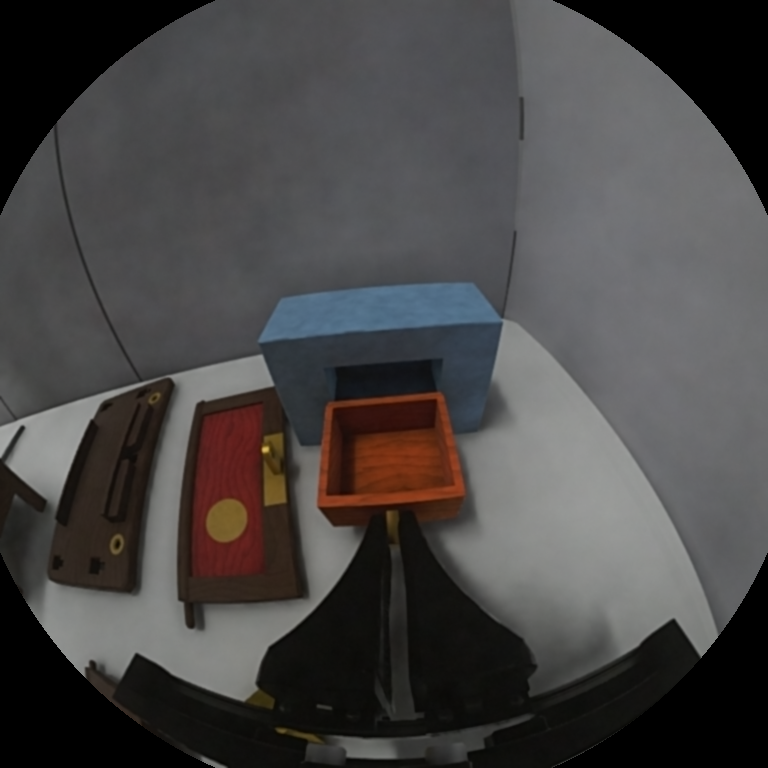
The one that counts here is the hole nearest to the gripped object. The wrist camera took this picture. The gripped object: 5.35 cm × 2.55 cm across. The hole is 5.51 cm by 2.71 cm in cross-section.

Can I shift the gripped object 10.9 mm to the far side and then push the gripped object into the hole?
Not yet. That move goes the wrong way. Tilt the gripped object's tail end 3° to the near side, pivoting on its leading end. Shift the gripped object 10.9 mm to the near side. Then push it straight in.
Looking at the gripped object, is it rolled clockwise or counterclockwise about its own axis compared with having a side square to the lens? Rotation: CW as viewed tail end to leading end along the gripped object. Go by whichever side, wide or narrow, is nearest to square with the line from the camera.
Counterclockwise
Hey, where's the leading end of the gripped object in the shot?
(386, 413)
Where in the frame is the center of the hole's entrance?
(385, 384)
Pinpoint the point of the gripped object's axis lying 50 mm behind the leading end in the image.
(392, 512)
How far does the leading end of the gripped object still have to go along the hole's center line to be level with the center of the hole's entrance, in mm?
8.6 mm
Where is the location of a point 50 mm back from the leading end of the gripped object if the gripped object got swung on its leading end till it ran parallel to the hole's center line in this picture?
(393, 509)
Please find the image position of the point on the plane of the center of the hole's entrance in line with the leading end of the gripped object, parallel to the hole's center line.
(385, 400)
